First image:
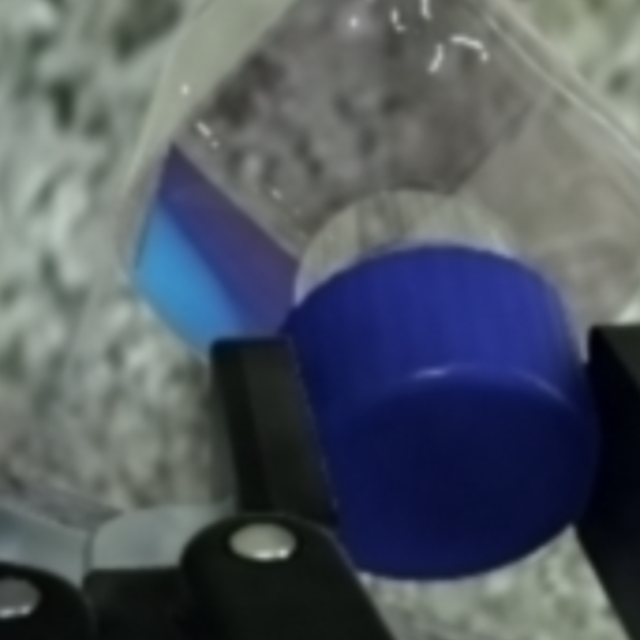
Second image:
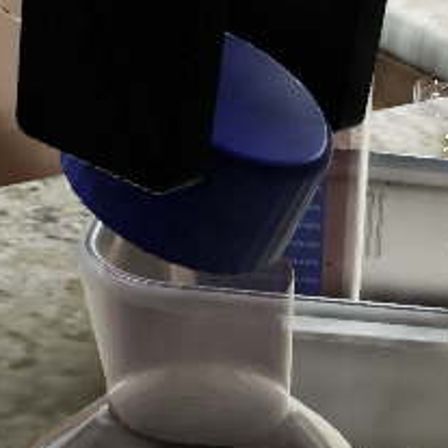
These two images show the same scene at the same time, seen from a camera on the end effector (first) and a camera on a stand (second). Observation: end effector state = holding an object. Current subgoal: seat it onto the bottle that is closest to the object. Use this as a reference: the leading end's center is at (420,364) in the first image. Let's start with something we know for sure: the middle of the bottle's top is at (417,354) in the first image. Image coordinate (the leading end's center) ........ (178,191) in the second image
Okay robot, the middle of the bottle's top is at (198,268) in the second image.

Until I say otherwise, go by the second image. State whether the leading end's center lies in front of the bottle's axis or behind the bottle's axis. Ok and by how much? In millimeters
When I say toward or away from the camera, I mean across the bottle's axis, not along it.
behind, 1.2 mm
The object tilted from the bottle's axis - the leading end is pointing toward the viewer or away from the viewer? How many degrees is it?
away, 11°
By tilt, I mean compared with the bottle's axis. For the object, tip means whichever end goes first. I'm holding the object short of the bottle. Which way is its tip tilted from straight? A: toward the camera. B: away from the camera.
B
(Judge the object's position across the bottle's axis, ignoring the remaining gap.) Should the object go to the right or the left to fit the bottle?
It should go to the right.
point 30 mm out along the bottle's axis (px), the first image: (442,461)
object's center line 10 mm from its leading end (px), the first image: (435,435)
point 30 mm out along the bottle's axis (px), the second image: (195,48)
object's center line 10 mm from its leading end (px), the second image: (207,131)
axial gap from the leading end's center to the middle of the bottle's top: 10.6 mm
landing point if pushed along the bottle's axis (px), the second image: (179,264)
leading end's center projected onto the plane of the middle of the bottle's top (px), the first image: (412,331)
